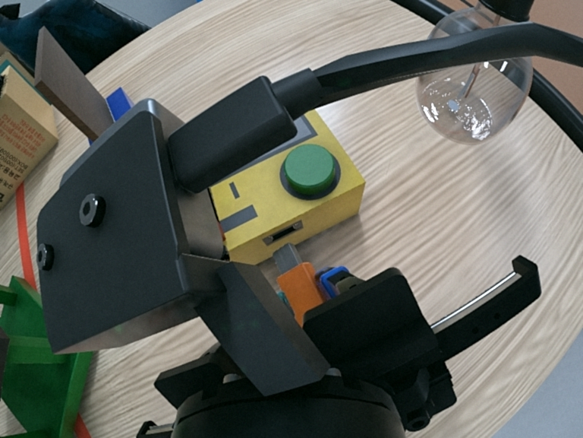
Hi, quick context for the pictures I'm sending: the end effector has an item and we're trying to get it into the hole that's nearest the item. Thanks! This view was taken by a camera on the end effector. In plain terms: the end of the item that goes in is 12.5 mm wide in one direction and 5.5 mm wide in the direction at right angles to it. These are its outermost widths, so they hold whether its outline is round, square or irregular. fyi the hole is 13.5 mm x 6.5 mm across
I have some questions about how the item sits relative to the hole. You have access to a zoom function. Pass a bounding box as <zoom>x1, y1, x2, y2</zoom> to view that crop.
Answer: <zoom>220, 210, 340, 330</zoom>
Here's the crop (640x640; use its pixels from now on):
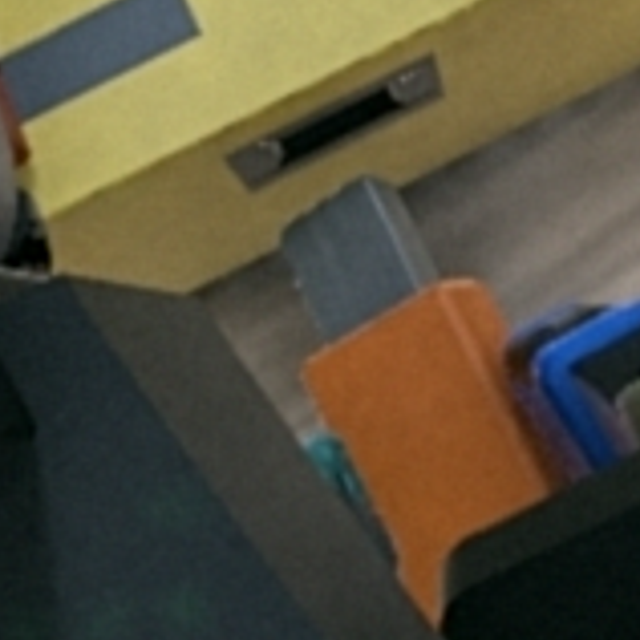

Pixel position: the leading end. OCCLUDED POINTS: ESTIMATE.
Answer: (330, 200)

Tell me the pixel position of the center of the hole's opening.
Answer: (337, 125)

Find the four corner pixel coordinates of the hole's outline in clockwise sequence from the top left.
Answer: (268, 146), (396, 82), (403, 105), (282, 166)

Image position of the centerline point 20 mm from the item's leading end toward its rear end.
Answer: (412, 373)

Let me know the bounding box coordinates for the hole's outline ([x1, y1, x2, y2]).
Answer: [268, 82, 403, 166]

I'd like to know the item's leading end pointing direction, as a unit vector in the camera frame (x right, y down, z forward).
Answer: [-0.42, -0.84, 0.33]

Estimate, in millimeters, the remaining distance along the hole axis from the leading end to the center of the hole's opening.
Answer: 7.0 mm

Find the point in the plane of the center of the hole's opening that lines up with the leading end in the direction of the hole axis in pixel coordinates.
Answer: (301, 143)

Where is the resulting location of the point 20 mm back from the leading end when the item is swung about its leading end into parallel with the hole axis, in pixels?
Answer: (414, 371)

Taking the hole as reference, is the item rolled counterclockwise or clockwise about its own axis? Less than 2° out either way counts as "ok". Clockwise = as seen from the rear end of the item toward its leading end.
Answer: Counterclockwise

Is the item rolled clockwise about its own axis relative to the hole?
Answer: No

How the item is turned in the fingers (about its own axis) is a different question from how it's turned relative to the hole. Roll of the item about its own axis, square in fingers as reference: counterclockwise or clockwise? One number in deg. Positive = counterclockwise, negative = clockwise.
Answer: 14.2

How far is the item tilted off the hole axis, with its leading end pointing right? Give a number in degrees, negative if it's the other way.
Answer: 0.8

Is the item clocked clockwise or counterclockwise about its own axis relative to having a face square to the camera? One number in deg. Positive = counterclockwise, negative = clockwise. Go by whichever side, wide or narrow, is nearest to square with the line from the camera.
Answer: 28.1

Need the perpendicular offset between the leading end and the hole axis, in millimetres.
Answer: 4.2 mm
